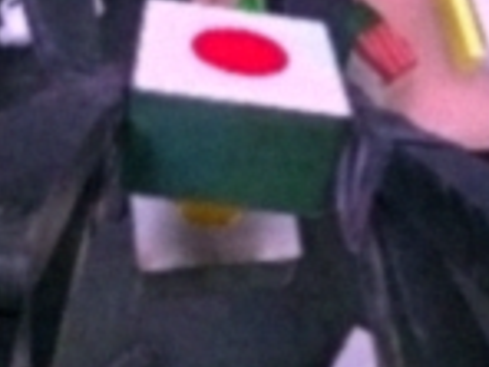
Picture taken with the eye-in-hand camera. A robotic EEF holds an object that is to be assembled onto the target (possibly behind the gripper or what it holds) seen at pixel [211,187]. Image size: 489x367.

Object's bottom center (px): (220, 148)
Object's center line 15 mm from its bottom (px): (233, 82)
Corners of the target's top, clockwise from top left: (123, 118), (281, 109), (305, 260), (134, 274)
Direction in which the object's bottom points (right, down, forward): [-0.16, 0.85, 0.50]
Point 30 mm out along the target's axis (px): (223, 126)
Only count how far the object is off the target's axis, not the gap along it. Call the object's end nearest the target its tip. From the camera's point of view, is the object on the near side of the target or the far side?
The near side.
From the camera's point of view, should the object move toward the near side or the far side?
Toward the far side.
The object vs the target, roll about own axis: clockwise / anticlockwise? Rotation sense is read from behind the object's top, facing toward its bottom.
Clockwise
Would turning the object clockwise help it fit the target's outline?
No.
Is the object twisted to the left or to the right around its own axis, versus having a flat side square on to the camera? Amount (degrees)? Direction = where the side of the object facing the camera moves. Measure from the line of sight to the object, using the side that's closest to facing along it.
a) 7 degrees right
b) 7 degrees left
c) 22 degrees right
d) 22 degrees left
a
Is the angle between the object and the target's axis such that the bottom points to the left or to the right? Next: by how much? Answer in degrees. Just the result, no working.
0 degrees
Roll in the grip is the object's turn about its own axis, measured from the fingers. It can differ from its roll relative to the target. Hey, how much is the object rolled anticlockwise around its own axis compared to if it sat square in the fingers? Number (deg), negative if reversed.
0
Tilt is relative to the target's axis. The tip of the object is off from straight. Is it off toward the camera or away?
toward
